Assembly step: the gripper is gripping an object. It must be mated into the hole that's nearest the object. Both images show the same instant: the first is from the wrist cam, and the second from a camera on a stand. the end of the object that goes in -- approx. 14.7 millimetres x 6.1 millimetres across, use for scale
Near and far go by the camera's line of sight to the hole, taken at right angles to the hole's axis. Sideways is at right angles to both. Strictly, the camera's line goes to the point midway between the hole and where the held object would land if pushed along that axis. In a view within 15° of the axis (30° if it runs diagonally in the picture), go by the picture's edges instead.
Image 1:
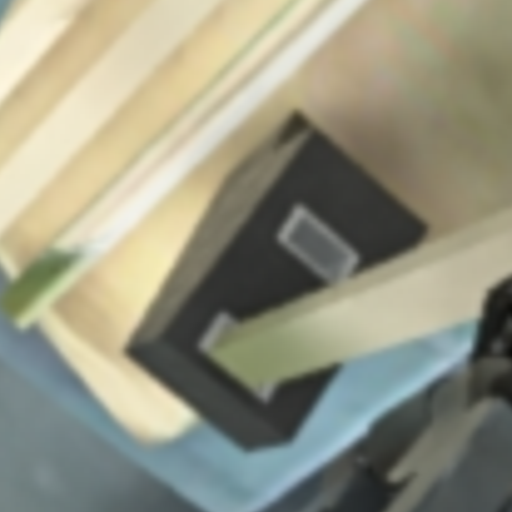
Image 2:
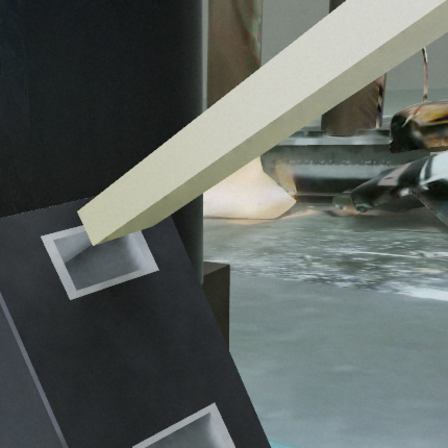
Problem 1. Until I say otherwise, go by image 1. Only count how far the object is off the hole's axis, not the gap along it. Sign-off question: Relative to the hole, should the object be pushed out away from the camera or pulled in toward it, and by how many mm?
Out away from the camera, 4.6 mm
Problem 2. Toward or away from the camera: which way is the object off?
Toward the camera
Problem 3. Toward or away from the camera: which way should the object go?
Away from the camera
